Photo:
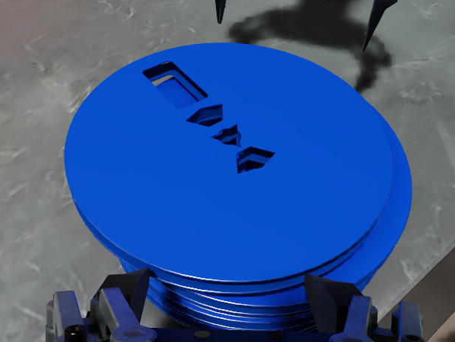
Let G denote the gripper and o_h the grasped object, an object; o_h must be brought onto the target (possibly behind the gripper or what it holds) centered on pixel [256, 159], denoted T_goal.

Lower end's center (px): (228, 150)
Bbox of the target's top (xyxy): [101, 59, 412, 306]
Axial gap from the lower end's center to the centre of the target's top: 9 mm
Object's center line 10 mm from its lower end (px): (229, 138)
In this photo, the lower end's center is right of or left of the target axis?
Left
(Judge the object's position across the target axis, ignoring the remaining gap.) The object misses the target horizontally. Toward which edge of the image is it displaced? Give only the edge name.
left
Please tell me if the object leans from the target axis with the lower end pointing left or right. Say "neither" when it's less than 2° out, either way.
neither
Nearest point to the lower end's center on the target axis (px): (257, 150)
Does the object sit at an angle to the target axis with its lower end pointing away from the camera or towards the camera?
Towards
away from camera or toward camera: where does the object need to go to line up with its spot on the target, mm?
away from camera, 2 mm
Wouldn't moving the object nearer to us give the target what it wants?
No
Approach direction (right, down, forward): [-0.01, 0.62, 0.78]
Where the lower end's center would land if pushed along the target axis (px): (228, 160)
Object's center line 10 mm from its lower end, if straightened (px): (228, 139)
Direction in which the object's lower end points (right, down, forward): [-0.03, 0.67, 0.74]
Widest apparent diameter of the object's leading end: 319 px
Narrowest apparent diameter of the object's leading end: 236 px
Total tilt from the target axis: 4°
